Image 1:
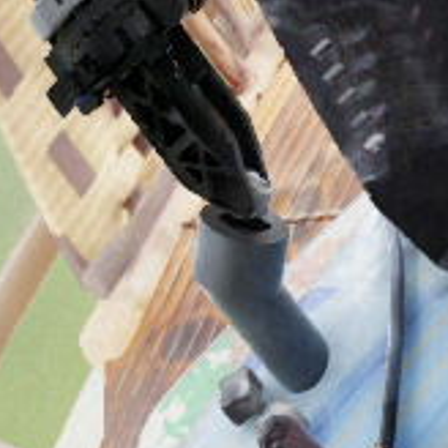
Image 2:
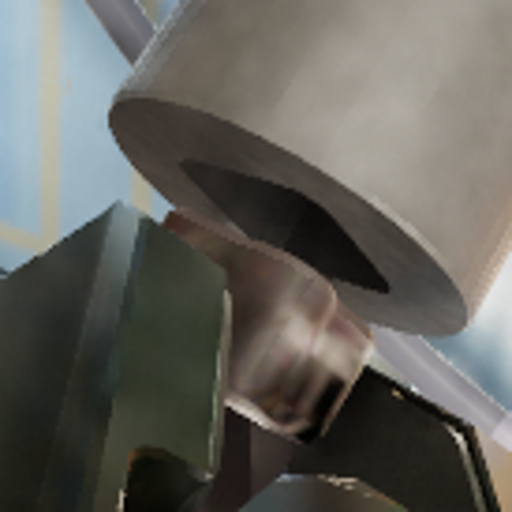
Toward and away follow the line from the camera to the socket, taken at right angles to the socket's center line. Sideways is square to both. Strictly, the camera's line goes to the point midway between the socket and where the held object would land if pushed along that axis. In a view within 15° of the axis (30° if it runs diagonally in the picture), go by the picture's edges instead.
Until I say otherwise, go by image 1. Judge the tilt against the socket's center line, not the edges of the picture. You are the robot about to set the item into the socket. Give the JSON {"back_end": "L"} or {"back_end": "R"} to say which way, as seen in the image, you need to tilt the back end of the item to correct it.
{"back_end": "L"}
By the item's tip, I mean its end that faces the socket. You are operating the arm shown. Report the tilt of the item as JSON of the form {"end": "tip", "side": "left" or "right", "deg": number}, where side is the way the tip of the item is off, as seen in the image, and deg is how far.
{"end": "tip", "side": "left", "deg": 3.9}
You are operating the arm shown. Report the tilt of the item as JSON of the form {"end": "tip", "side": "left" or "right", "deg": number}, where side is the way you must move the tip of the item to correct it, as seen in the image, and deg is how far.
{"end": "tip", "side": "right", "deg": 3.9}
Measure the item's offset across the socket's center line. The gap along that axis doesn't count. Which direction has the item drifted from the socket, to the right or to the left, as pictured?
It has drifted to the left.
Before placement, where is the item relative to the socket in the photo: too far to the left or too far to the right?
It's too far to the left.
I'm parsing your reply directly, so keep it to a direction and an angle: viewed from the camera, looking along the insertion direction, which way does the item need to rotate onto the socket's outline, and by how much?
counterclockwise 6.3°
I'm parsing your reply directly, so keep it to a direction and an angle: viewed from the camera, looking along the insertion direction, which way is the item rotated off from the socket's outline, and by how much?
clockwise 6.3°
